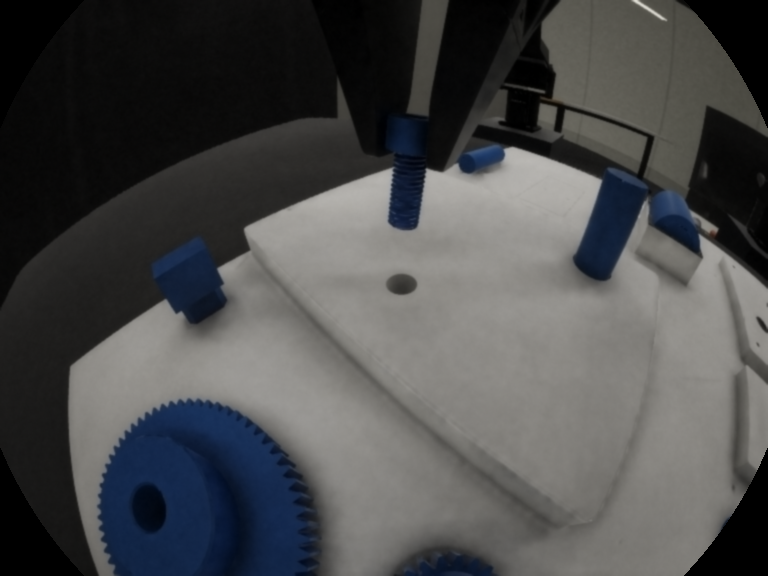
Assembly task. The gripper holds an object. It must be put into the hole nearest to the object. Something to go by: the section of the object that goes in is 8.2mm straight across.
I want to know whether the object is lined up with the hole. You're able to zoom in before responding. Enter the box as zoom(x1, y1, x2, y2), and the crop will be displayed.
zoom(260, 70, 550, 360)
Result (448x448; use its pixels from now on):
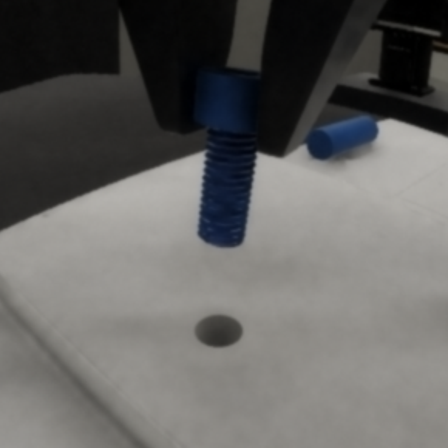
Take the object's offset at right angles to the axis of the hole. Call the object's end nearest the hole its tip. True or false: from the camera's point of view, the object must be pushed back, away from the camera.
False
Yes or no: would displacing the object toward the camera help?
Yes
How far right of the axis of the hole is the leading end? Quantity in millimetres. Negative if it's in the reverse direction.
0.4
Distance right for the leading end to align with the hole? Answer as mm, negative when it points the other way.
-0.4
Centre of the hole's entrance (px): (218,329)
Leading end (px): (220,237)
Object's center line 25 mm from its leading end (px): (237,93)
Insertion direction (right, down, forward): [0.04, 0.73, 0.68]
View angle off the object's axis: 63 deg
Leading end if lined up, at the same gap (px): (218,251)
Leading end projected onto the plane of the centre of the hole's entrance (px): (220,313)
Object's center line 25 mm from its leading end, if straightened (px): (219,93)
